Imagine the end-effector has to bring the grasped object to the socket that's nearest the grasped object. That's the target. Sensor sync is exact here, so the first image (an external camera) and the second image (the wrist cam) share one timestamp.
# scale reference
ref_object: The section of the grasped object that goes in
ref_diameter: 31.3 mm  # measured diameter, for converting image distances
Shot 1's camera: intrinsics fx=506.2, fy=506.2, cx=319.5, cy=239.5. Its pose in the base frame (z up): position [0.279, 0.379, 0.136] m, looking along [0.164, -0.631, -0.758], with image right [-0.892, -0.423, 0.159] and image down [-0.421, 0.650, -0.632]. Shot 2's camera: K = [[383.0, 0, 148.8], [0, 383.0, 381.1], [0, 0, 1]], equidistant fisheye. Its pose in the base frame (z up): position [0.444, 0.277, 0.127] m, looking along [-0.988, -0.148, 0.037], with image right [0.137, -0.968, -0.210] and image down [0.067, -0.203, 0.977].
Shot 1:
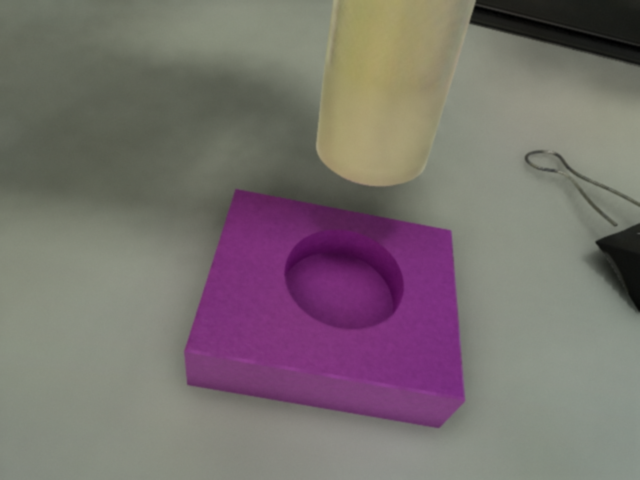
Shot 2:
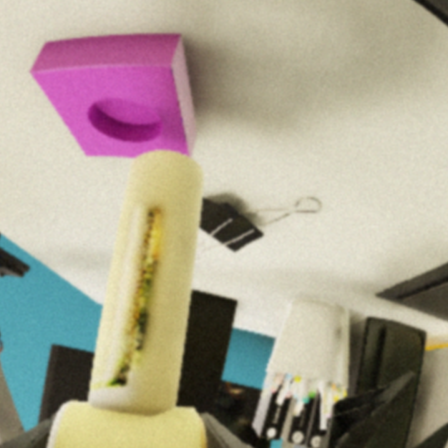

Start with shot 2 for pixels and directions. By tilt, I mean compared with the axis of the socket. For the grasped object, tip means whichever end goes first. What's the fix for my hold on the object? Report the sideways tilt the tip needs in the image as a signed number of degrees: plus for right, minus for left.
6°
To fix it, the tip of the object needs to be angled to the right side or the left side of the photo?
It needs to be angled to the right side.
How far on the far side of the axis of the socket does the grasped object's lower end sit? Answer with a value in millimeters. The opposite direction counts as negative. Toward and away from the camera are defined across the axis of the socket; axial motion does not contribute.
-8
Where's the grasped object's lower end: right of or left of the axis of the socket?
Right
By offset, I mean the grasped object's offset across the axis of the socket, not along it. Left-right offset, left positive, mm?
-23 mm
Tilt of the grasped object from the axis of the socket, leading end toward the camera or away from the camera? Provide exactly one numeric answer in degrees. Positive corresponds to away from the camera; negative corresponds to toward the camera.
6
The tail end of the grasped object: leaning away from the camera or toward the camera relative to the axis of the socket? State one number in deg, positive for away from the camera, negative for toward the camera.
-6
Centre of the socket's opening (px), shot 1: [344, 275]
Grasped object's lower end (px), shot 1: [369, 159]
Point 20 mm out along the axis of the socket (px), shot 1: [360, 230]
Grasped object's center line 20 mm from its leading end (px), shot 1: [383, 93]
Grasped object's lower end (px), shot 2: [166, 168]
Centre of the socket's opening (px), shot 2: [124, 121]
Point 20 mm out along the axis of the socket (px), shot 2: [114, 156]
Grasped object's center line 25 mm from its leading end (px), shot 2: [160, 219]
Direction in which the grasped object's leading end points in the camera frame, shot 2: [0.10, -0.99, 0.05]
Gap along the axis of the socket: 24 mm
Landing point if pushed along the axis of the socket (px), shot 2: [177, 124]
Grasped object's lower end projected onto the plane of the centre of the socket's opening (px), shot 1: [352, 216]
